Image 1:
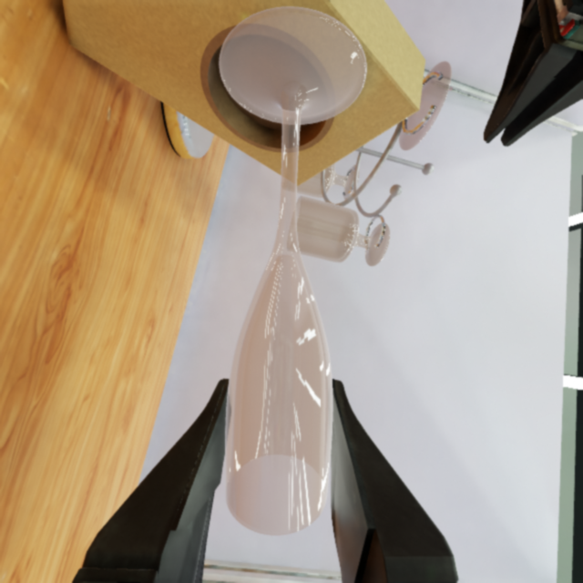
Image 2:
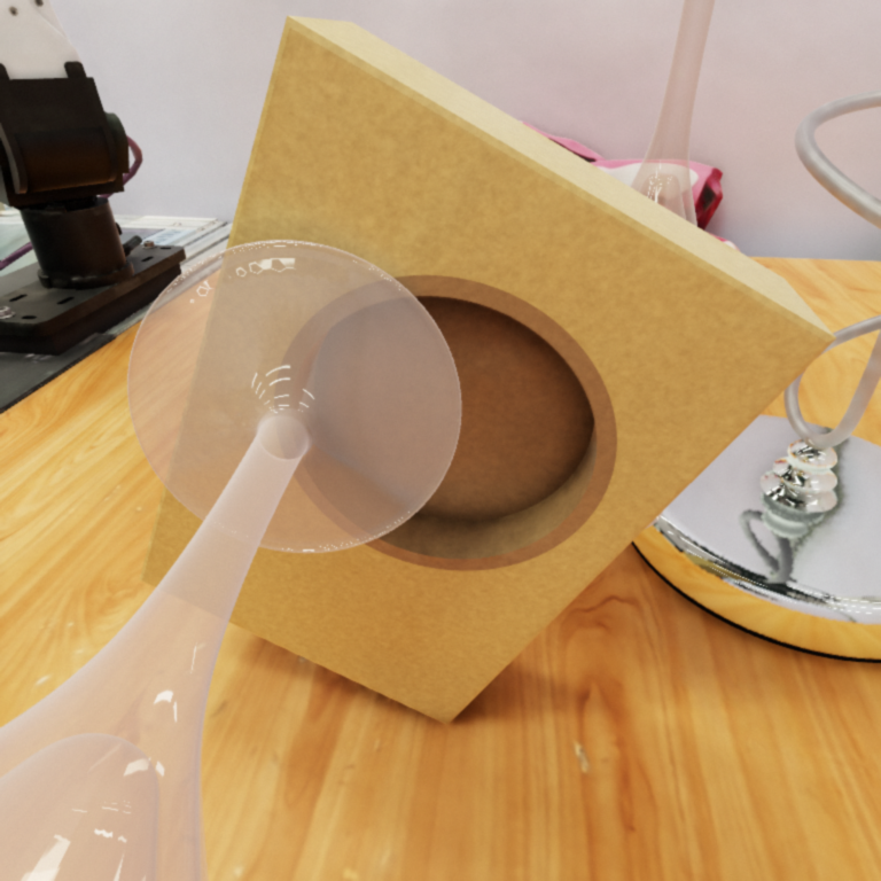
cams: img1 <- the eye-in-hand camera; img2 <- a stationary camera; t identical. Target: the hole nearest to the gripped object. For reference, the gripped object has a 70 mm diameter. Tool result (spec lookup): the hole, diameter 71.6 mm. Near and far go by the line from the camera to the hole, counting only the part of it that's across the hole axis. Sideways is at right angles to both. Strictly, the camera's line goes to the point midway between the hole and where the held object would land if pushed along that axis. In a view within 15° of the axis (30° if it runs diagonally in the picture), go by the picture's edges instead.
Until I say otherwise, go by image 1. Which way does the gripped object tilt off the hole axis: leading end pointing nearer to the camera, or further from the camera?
Nearer
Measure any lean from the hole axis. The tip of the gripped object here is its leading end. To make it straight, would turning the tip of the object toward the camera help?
No
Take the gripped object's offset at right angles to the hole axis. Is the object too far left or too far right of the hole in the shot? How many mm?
Right, 9.1 mm
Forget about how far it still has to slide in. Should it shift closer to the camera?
No
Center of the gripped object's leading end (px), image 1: (293, 77)
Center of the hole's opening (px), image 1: (268, 103)
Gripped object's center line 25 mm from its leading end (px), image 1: (291, 130)
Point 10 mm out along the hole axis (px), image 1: (265, 117)
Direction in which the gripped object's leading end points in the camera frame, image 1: [0.04, -1.00, -0.06]
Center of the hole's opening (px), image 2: (437, 445)
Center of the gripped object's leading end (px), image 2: (299, 409)
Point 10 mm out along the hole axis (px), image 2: (428, 470)
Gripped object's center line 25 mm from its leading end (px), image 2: (273, 457)
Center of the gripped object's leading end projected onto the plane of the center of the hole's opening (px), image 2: (315, 389)
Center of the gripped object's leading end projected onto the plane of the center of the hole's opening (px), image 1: (296, 62)
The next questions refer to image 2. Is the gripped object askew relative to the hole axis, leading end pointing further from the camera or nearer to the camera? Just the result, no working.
Further
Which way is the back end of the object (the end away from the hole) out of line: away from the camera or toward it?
Toward it
